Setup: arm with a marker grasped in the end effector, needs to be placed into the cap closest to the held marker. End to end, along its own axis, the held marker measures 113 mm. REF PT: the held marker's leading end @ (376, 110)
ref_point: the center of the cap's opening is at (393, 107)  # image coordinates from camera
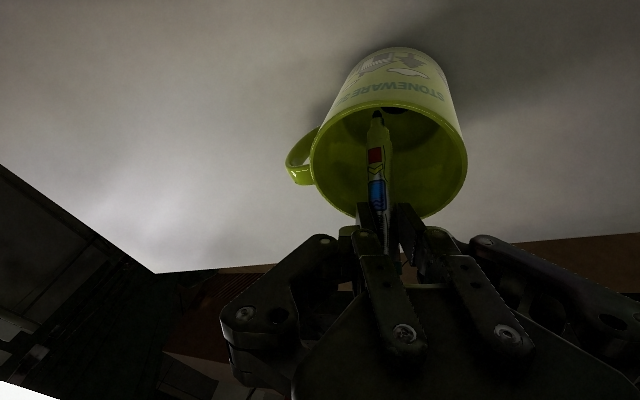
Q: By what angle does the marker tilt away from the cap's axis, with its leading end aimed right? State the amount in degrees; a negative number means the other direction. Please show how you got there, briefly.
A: Leading end at (376, 110)
50 mm back along its center line: (380, 180)
If it were straight, that would be at (359, 179)
The difference has a component of 20.8 px right
At about 1.56 px/mm, that's 20.8 / 1.56 = 13.3 mm
Its rear end leans asin(13.3 / 50) = 15° that way, so its leading end points left
Answer: -15
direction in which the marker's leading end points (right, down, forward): [0.00, -0.98, 0.22]
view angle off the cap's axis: 59°
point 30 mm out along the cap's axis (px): (383, 147)
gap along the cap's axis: 4.9 mm
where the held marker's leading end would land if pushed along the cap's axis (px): (378, 104)
